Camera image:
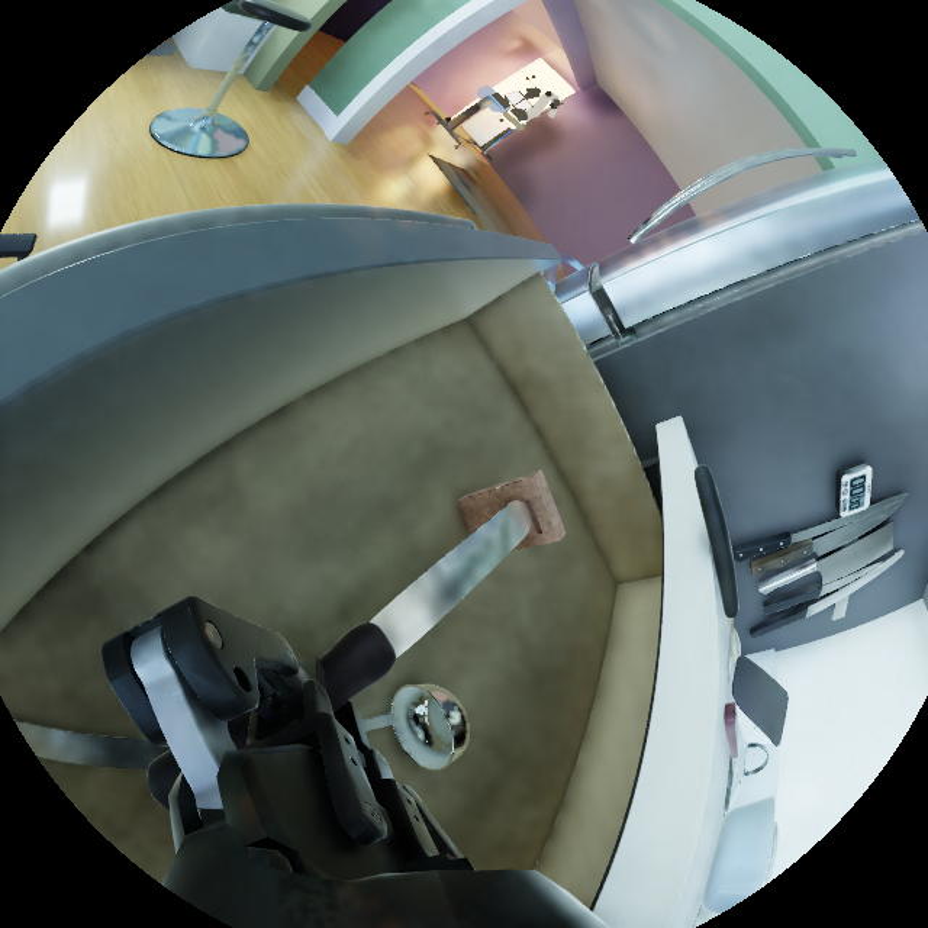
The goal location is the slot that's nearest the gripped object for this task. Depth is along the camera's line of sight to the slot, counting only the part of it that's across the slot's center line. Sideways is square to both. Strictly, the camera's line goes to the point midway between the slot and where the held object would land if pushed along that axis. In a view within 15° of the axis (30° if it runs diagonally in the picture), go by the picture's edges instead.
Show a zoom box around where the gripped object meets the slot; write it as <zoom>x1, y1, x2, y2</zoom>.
<zoom>450, 460, 600, 610</zoom>
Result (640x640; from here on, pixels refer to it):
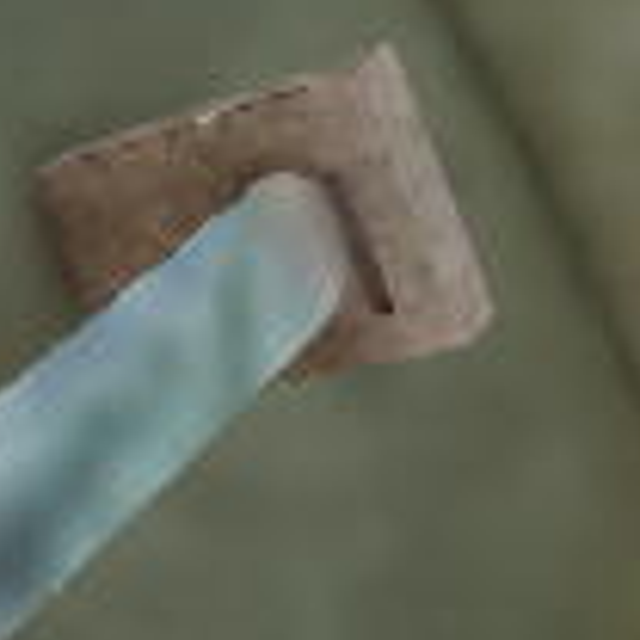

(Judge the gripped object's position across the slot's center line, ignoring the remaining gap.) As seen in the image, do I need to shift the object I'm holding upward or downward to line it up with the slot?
downward

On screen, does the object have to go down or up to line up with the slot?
Down

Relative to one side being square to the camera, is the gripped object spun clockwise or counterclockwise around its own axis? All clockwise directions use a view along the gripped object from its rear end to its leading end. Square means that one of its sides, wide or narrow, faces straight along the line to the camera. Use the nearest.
Clockwise

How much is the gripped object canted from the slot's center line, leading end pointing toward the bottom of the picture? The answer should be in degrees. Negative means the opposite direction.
-0.2

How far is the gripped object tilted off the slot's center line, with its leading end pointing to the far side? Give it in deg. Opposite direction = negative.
-5.9

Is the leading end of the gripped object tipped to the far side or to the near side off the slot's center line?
Near side
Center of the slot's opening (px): (356, 244)
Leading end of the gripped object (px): (334, 214)
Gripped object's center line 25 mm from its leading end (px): (266, 277)
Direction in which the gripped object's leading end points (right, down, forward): [0.59, -0.33, 0.74]
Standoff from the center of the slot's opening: 1.1 mm
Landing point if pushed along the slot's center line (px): (337, 211)
